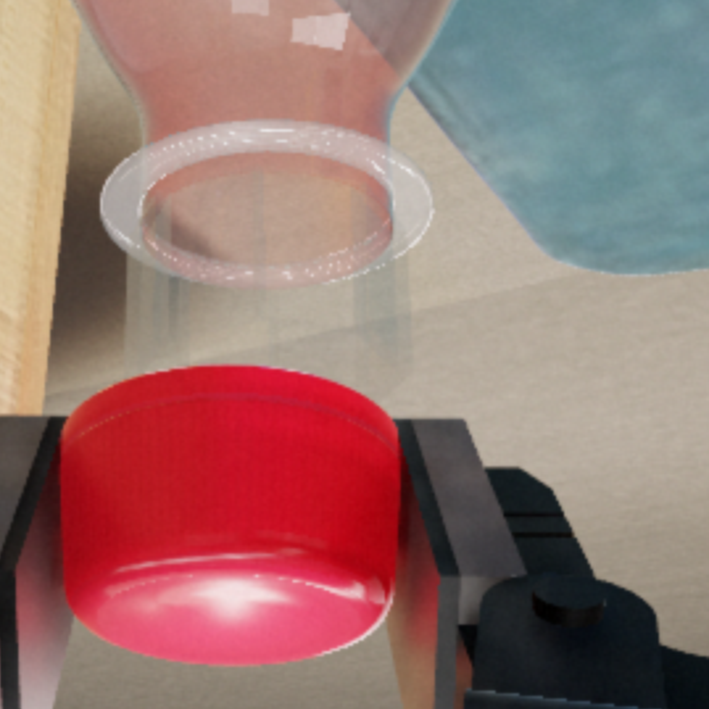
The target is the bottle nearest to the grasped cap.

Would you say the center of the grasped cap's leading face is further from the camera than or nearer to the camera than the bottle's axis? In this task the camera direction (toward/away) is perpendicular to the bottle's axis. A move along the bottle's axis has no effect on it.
Further
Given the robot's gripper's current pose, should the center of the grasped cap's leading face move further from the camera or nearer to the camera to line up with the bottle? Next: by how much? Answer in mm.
Nearer, 6.9 mm
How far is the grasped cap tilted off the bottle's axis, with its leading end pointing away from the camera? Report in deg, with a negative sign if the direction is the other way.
5
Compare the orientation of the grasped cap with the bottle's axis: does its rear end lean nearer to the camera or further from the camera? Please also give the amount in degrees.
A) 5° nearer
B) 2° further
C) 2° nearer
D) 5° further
A
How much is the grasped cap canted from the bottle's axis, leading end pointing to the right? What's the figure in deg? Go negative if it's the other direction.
0
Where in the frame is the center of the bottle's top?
(267, 376)
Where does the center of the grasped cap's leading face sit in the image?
(229, 441)
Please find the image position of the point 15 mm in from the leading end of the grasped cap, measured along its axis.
(228, 591)
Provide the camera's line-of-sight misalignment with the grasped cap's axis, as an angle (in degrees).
64°
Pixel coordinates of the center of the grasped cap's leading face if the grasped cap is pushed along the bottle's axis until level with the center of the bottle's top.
(229, 404)
